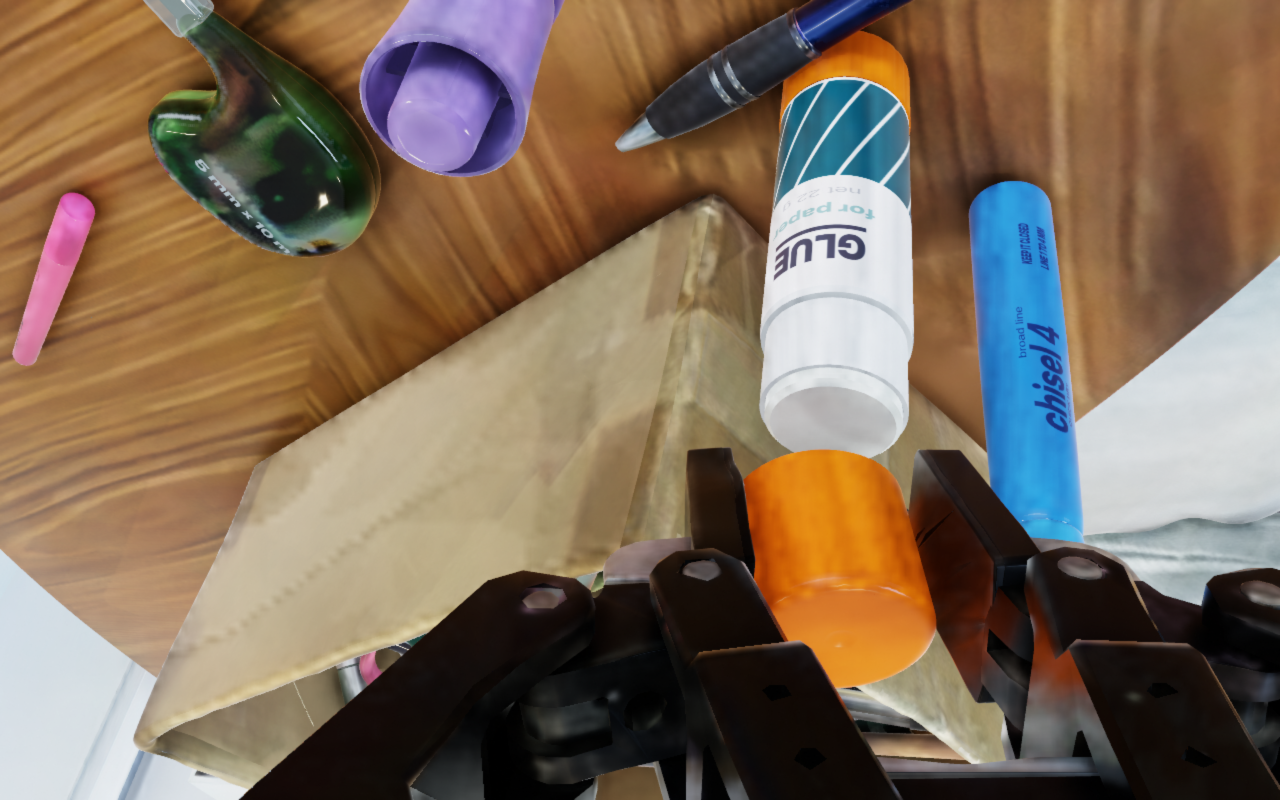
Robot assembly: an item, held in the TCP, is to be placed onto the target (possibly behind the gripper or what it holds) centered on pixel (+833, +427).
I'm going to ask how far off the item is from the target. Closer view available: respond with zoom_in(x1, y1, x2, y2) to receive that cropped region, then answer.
zoom_in(680, 300, 1170, 790)
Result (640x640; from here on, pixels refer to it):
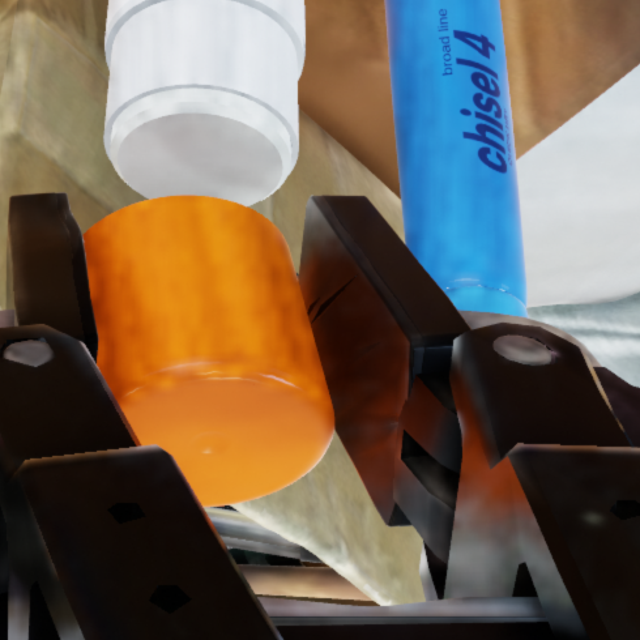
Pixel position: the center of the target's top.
[200, 165]
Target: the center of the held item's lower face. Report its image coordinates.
[176, 271]
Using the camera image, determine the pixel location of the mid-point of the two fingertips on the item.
[177, 268]
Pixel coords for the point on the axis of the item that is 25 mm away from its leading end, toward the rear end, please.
[204, 443]
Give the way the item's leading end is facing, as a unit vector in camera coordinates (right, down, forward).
[0.00, -0.67, 0.74]
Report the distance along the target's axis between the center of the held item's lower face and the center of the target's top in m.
0.015 m
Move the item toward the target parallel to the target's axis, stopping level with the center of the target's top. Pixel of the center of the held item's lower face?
[182, 174]
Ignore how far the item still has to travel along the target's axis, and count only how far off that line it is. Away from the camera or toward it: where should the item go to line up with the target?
Toward it
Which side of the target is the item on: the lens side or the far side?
the far side
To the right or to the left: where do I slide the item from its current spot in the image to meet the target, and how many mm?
To the right, 2 mm
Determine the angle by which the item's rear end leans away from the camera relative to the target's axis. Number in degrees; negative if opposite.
-8
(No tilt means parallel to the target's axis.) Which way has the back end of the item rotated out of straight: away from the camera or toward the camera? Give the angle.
Toward the camera, 8°
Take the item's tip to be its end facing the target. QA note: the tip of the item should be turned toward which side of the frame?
Right
